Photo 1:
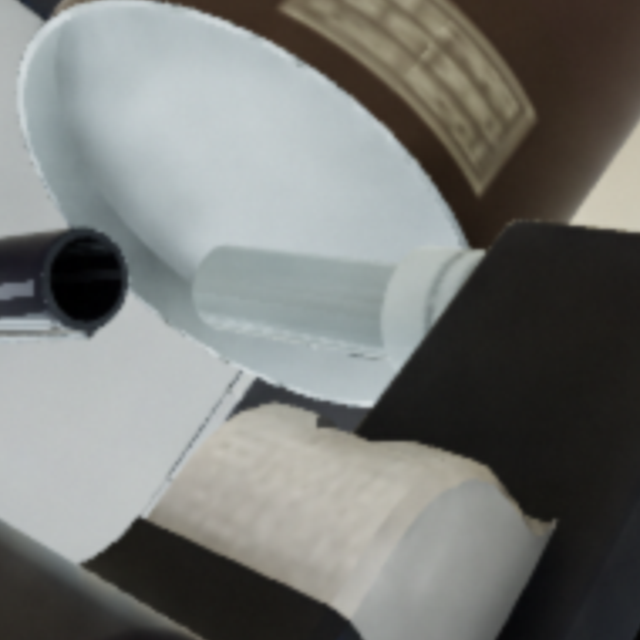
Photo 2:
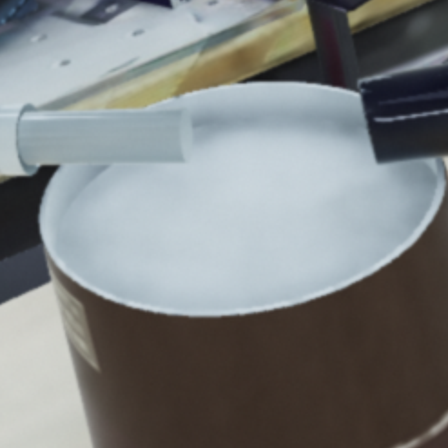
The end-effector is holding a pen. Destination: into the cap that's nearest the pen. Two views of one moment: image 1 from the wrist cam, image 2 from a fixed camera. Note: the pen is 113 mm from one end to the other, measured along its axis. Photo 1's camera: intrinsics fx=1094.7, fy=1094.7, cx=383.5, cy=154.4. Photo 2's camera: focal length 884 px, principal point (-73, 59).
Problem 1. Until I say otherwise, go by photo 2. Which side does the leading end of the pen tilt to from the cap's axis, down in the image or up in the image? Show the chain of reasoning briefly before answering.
Leading end at (186, 135)
20 mm back along its center line: (65, 137)
If it were straight, that would be at (65, 154)
The difference has a component of 16.7 px up in the image
At about 5.99 px/mm, that's 16.7 / 5.99 = 2.8 mm
Its tail end leans asin(2.8 / 20) = 8° that way, so its leading end points down in the image
=> Down
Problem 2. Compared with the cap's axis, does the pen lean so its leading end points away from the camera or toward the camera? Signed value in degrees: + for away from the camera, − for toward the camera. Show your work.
If it were straight, the pen would be seen about 100° from end-on
It's seen about 102° from end-on
Its tail end leans 102 - 100 = 2° away from the camera, so its leading end points toward the camera
=> -2
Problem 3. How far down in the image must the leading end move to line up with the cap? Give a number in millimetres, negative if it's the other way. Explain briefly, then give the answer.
Leading end at (186, 135), cap at (366, 122)
Gap along the axis ≈ 25.5 mm
Pushed straight in, it lands at (363, 107)
Its miss has a component of 15.2 px up in the image
Scale that way ≈ 6.94 px/mm
Offset = 15.2 / 6.94 = 2.2 mm
=> +2.2
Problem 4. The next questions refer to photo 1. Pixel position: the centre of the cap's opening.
(87, 278)
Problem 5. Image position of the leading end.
(225, 286)
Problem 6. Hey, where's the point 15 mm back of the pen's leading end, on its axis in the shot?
(329, 301)
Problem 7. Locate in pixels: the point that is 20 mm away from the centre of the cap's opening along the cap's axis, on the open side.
(194, 269)
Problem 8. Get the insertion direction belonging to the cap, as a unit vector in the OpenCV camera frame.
[-0.76, 0.13, 0.63]
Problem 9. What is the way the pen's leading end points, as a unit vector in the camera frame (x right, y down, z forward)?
[-0.77, -0.02, 0.64]
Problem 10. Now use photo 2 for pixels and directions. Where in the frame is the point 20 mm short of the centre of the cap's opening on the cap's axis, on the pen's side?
(225, 143)
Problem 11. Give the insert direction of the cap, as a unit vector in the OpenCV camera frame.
[0.89, -0.19, -0.42]
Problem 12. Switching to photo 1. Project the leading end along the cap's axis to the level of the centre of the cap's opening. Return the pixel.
(83, 296)
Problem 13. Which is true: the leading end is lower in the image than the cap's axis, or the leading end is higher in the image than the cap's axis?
Lower
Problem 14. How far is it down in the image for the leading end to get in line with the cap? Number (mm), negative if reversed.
-2.1
